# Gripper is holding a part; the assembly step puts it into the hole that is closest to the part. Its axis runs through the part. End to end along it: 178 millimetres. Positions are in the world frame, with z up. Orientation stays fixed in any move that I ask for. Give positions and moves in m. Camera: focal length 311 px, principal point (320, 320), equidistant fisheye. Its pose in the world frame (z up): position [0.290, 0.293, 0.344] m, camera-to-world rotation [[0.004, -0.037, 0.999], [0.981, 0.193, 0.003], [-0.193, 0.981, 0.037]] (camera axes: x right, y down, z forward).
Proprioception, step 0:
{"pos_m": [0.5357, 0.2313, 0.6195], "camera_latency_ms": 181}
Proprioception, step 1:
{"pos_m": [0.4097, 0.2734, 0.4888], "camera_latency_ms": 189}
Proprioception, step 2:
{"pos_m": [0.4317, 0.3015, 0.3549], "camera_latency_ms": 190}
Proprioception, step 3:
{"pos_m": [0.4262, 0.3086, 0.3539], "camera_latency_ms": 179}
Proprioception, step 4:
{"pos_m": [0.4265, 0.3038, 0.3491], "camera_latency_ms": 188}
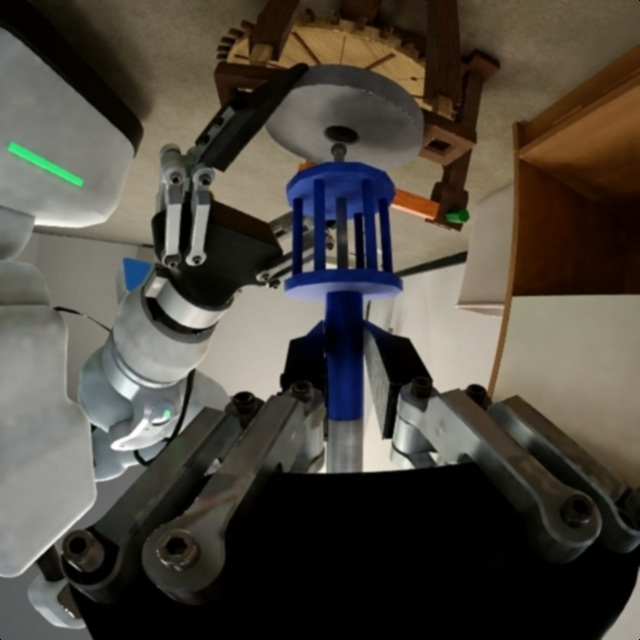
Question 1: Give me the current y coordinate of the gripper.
0.3038 m
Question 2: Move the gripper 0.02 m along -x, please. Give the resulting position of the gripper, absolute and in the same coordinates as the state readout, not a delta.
[0.4065, 0.3038, 0.3491]
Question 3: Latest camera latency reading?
188 ms
